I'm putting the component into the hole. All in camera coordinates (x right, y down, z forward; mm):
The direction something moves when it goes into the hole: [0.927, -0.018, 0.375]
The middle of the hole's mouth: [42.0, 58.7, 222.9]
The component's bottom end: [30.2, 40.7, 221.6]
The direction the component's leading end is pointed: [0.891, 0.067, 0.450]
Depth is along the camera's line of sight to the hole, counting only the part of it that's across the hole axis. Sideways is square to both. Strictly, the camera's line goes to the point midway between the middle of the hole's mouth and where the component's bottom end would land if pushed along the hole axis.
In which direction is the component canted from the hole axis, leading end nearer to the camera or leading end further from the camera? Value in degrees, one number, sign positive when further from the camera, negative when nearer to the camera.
+5.9
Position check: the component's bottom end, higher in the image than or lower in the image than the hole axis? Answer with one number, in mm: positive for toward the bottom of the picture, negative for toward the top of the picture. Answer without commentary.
-18.4
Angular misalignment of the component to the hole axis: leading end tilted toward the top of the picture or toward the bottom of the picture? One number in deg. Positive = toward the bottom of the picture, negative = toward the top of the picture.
+3.5
